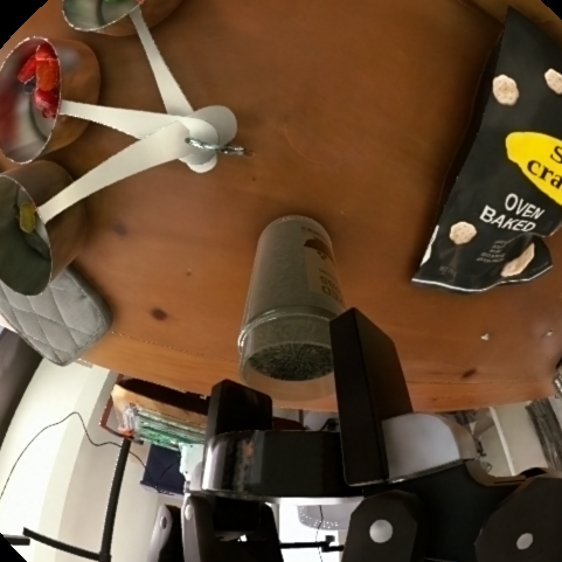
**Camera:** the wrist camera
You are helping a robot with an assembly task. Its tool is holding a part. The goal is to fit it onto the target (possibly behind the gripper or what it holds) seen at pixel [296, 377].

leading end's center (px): [297, 455]
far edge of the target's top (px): [296, 403]
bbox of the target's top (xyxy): [238, 341, 353, 402]
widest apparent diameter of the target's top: 116 px
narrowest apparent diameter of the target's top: 61 px
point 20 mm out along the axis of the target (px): [297, 431]
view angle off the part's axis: 78°
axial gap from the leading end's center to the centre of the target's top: 31 mm
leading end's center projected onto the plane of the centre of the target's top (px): [296, 359]
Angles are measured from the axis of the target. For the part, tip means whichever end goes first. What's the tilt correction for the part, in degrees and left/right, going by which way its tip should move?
2° left
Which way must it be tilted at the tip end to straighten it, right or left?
left
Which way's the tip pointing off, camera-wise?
Toward the camera.
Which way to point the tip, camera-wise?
Away from the camera.
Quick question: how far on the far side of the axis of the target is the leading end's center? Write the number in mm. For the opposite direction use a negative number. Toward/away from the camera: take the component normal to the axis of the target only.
-11
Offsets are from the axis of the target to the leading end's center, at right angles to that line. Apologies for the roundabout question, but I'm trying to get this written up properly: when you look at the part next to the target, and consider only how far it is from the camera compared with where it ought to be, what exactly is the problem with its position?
It's too close to the camera
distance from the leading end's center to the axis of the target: 11 mm
